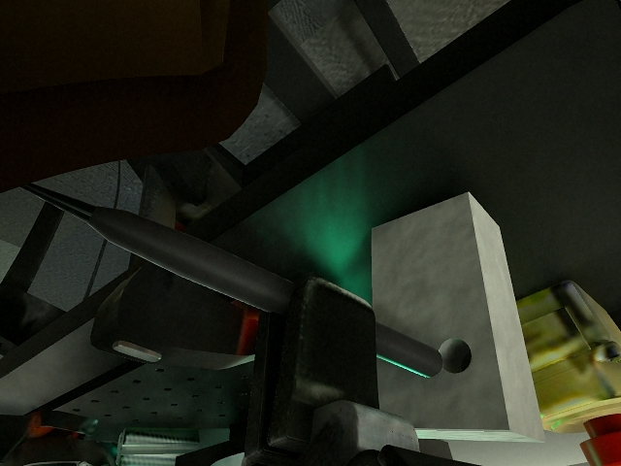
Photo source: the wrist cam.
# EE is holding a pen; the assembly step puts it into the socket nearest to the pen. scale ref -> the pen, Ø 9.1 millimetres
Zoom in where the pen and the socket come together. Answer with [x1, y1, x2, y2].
[350, 300, 500, 450]
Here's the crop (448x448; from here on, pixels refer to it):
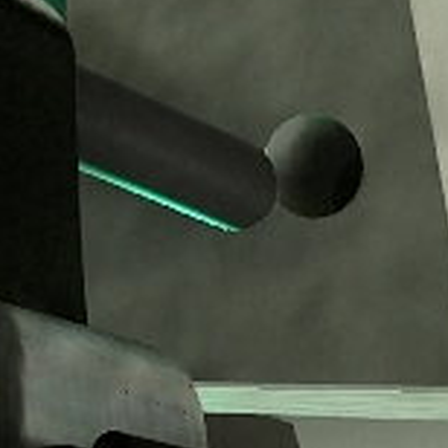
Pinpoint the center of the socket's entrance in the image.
[311, 165]
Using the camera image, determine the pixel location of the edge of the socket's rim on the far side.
[266, 144]
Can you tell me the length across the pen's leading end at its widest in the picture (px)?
83 px
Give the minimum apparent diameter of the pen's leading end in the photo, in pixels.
65 px
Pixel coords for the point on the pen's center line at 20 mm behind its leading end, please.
[114, 131]
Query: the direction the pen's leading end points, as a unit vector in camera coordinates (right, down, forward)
[0.80, 0.43, 0.40]
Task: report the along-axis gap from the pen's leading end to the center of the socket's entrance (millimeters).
5.1 mm
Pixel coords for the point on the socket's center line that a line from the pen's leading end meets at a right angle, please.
[289, 153]
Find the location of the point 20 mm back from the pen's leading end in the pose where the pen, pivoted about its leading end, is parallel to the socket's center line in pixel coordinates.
[149, 144]
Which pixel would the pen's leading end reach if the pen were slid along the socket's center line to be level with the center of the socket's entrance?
[274, 201]
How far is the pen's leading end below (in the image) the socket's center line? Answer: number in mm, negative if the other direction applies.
5.2
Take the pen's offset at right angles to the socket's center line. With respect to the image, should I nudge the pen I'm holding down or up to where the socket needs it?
up
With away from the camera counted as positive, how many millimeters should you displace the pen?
-2.3 mm
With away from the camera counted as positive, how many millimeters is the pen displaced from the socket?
2.3 mm
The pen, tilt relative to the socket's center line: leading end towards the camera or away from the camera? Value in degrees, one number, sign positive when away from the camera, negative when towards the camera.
-13
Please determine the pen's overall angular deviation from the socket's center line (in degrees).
13°
